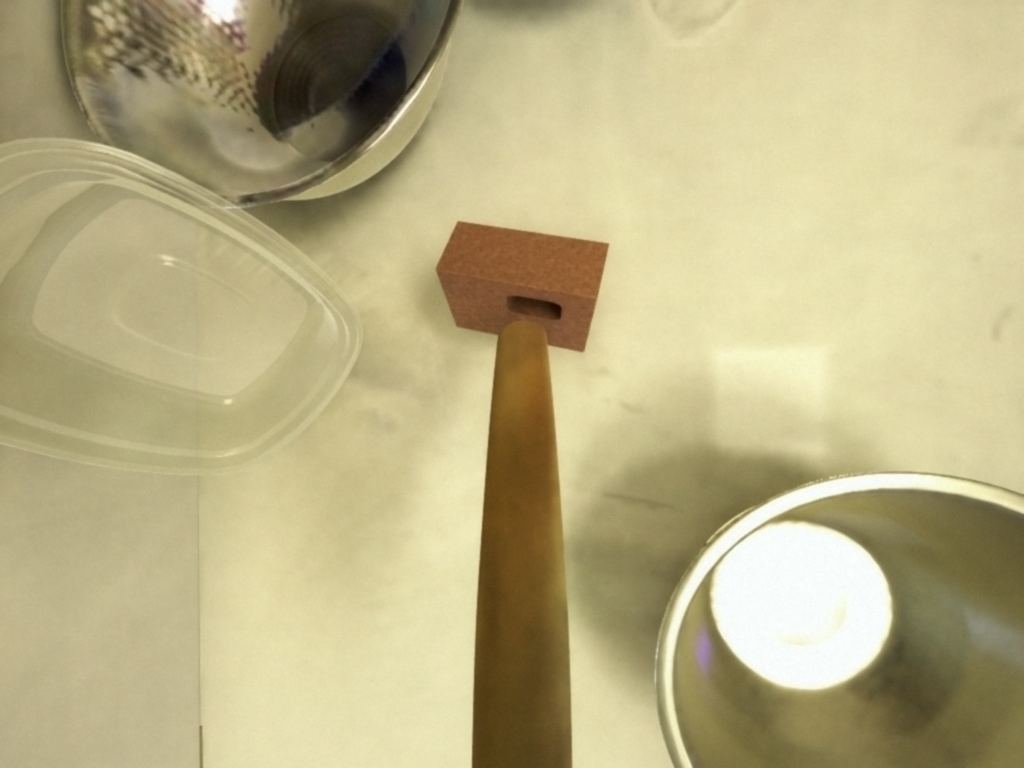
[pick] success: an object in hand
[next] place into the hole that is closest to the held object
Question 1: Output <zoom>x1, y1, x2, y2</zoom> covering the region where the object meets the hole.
<zoom>360, 190, 690, 520</zoom>
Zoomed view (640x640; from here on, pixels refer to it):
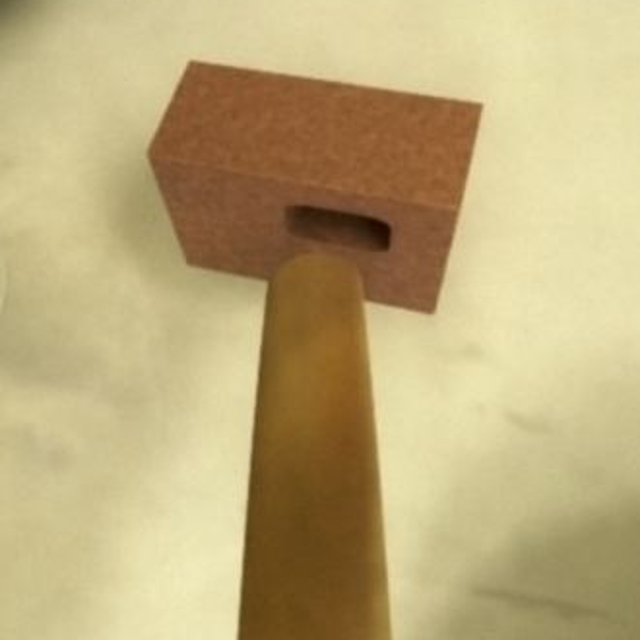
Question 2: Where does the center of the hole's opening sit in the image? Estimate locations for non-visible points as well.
(336, 228)
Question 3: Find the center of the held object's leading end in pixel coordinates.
(314, 267)
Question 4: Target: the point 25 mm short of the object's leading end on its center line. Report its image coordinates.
(314, 353)
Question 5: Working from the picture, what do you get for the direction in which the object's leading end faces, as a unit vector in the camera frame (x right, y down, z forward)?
[0.02, -0.81, 0.59]
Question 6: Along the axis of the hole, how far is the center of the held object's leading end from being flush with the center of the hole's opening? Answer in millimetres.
15.9 mm
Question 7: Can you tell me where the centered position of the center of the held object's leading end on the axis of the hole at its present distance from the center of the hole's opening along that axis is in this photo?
(320, 282)
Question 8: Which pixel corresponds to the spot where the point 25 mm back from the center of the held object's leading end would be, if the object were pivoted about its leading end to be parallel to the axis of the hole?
(285, 363)
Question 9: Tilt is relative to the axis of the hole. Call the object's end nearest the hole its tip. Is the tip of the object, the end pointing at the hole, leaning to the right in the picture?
No
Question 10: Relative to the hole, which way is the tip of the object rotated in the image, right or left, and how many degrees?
Left, 12 degrees
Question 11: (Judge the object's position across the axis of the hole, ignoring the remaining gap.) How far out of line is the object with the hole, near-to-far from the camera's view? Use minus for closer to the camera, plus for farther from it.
-5.3 mm
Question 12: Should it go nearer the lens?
No
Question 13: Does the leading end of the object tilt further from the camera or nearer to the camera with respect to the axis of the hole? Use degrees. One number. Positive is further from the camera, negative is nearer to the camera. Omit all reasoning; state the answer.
14
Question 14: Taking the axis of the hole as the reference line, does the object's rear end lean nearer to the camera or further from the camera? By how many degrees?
14° nearer
